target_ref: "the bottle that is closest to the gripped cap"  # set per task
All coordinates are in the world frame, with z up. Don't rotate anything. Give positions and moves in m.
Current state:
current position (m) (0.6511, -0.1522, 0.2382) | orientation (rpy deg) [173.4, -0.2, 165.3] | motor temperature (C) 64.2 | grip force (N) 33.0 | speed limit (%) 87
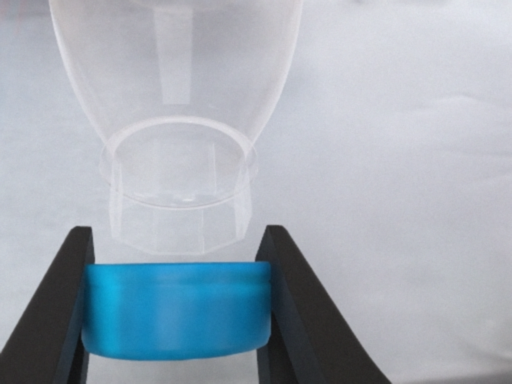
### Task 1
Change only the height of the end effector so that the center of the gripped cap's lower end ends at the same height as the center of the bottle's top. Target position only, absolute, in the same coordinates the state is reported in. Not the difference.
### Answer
(0.6511, -0.1522, 0.2307)

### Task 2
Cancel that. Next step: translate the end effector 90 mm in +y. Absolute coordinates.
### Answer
(0.6511, -0.0622, 0.2382)

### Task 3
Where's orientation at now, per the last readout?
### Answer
[173.4, -0.2, 165.3]
